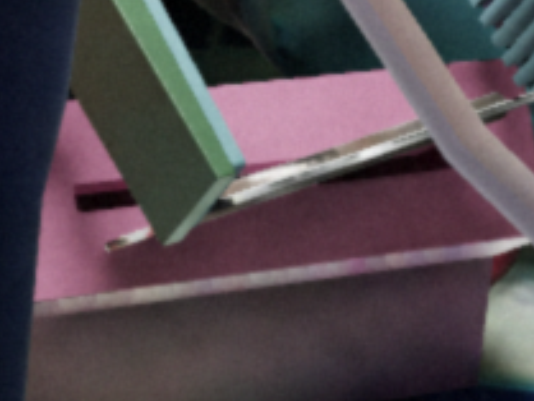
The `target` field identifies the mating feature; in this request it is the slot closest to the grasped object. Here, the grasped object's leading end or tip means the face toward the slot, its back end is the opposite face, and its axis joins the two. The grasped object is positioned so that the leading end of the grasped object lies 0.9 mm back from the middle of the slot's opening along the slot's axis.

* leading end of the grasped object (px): (279, 189)
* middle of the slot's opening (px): (271, 176)
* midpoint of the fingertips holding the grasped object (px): (400, 136)
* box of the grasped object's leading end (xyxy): [103, 137, 444, 244]
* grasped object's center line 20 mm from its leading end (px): (338, 166)
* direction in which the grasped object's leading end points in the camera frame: [-0.56, 0.20, 0.80]
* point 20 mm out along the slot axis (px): (328, 151)
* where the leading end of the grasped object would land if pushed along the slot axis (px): (277, 190)
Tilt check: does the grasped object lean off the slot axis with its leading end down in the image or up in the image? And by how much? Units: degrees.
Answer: up, 1°
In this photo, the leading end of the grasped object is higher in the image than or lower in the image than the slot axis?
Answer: lower
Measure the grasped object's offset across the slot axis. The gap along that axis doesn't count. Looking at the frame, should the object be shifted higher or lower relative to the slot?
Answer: Higher
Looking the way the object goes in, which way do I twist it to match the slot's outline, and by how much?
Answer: Clockwise, 10°
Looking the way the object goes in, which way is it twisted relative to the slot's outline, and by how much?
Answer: Counterclockwise, 10°
